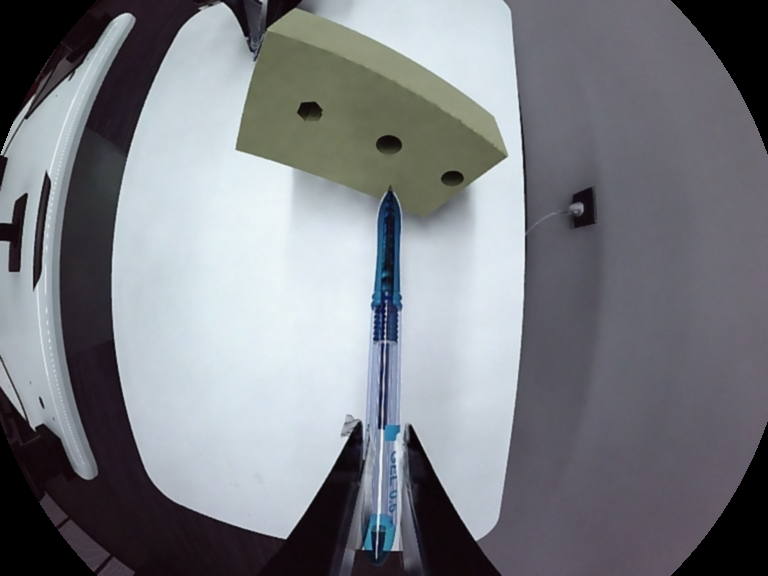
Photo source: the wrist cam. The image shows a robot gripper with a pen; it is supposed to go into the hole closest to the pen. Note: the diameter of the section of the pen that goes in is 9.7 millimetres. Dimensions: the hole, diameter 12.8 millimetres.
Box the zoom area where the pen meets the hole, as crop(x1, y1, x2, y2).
crop(340, 110, 520, 290)
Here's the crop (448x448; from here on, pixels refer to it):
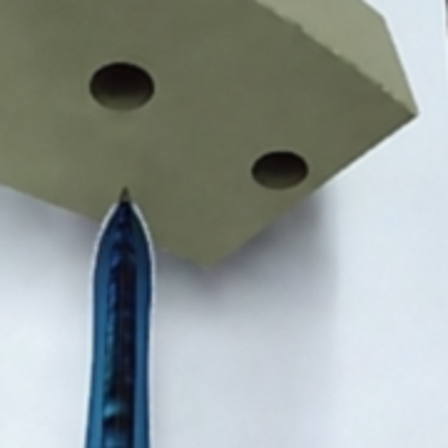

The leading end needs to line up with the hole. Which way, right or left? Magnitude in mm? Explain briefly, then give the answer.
Leading end at x=125, y=187, hole at x=121, y=87
Gap along the axis ≈ 27.3 mm
Pushed straight in, it lands at x=129, y=88
Its miss has a component of 8.2 px right
Scale that way ≈ 5.11 px/mm
Offset = 8.2 / 5.11 = 1.6 mm
=> 1.6 mm left

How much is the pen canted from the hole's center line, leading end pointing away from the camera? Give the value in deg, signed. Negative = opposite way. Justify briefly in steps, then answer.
If it were straight, the pen would be seen about 48° from end-on
It's seen about 44° from end-on
Its tail end leans 48 - 44 = 4° toward the camera, so its leading end points away from the camera
=> +4
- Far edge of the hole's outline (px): x=120, y=110
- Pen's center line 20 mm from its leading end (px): x=122, y=275
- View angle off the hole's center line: 39°
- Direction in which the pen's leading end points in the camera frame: [0.03, -0.90, 0.43]
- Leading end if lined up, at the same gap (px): x=116, y=186
